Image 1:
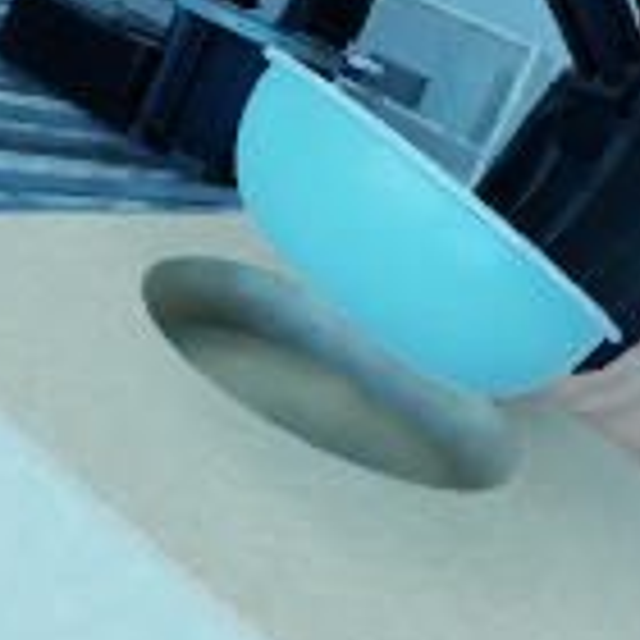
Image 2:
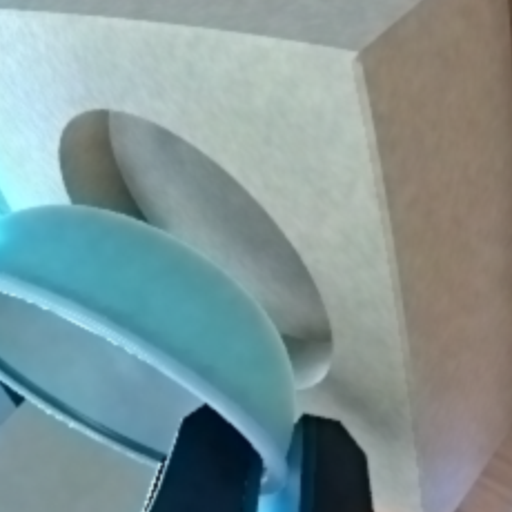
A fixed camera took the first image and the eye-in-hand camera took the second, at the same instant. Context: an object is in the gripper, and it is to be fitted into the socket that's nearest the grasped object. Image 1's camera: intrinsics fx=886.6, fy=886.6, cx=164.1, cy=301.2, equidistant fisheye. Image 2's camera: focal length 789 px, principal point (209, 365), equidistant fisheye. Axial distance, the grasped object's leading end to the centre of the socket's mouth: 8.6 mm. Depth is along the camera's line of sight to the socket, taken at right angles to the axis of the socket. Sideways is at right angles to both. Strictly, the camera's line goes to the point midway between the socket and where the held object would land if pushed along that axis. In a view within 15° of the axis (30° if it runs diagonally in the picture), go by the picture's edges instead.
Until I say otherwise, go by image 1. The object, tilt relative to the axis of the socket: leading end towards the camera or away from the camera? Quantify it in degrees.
8 degrees towards
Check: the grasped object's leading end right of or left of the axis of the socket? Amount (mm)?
1.7 mm left
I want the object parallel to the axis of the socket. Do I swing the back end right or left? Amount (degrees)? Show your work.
Leading end at (354, 303)
20 mm back along its center line: (433, 207)
If it were straight, that would be at (409, 193)
The difference has a component of 27.4 px right
At about 6.34 px/mm, that's 27.4 / 6.34 = 4.3 mm
Its back end leans asin(4.3 / 20) = 12° that way, so its leading end points left
Answer: 12 degrees left
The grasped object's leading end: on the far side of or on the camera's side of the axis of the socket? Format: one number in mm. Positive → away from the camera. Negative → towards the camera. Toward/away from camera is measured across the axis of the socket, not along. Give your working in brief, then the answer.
Image 1: leading end at (354, 303), socket at (338, 359)
Image 2: leading end at (158, 283), socket at (185, 260)
Let g be the gap along the axis, d the offset away from image 1's camera, and s the offset to the right in image 1
s ≈ -1.7 mm
In image 1 it looks 9.1 mm out along the axis: 0.95 g + 0.33 d = 9.1
In image 2 it looks 6.4 mm out along the axis: 0.91 g - 0.37 d + 0.18 s = 6.4
Solving: g = 8.6 mm, d = 2.9 mm
Answer: 2.9
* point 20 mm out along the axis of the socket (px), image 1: (394, 250)
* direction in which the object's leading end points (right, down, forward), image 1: [-0.59, 0.76, 0.26]
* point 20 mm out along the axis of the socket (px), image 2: (112, 330)
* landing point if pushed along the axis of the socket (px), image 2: (189, 253)
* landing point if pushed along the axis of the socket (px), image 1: (331, 348)
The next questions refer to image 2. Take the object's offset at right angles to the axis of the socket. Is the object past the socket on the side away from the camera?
No
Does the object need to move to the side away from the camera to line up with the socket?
Yes
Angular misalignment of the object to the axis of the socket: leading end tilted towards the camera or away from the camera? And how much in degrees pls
2 degrees away
